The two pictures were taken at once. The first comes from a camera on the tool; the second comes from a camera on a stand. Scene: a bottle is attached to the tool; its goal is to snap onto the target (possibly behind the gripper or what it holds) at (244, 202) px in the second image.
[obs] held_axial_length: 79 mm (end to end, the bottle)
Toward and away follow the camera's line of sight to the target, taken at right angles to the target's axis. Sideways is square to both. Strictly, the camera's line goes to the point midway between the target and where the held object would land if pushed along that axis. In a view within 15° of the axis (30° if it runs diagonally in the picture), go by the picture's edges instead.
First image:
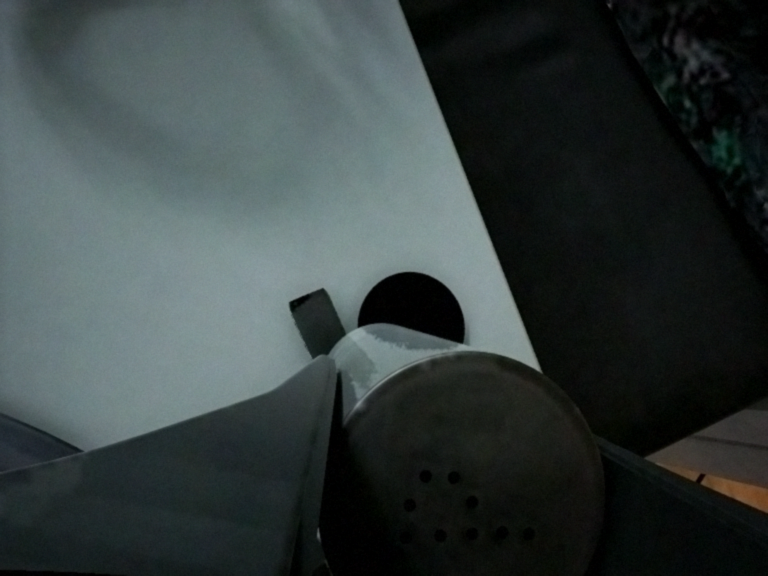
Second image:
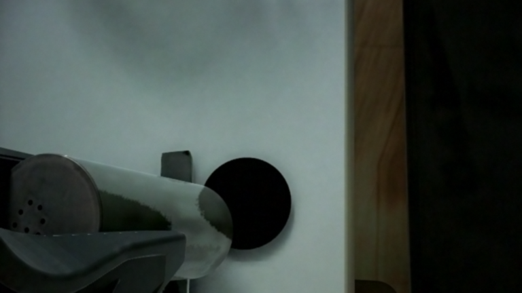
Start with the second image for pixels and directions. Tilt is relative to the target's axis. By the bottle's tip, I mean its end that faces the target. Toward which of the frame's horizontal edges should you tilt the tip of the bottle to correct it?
Toward the bottom edge
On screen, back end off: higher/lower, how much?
Lower, 9°
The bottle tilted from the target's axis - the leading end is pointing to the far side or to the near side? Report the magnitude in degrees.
near side, 6°
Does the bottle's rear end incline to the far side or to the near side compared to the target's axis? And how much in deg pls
far side, 6°
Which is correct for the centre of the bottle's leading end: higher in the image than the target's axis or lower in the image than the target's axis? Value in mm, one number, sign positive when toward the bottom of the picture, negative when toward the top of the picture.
18
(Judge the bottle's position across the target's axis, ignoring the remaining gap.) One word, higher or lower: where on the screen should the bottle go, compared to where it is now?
higher
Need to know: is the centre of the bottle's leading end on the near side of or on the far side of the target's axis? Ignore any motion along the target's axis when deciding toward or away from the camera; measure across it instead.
far side
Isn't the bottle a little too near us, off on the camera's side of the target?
No
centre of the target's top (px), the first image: (413, 326)
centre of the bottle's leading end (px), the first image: (381, 384)
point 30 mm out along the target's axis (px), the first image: (450, 315)
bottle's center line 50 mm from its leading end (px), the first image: (417, 432)
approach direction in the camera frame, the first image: [-0.24, 0.16, 0.96]
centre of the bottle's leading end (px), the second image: (189, 230)
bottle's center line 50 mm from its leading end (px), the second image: (108, 225)
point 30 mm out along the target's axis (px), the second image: (224, 187)
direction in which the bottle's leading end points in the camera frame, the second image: [0.34, 0.14, 0.93]
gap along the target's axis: 9 mm
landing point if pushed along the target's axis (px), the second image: (196, 234)
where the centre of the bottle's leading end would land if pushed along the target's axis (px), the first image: (373, 383)
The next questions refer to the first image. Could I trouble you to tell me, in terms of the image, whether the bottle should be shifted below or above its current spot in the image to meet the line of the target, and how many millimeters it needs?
Above, 15 mm
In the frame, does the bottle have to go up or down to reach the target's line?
It has to go up in the frame.
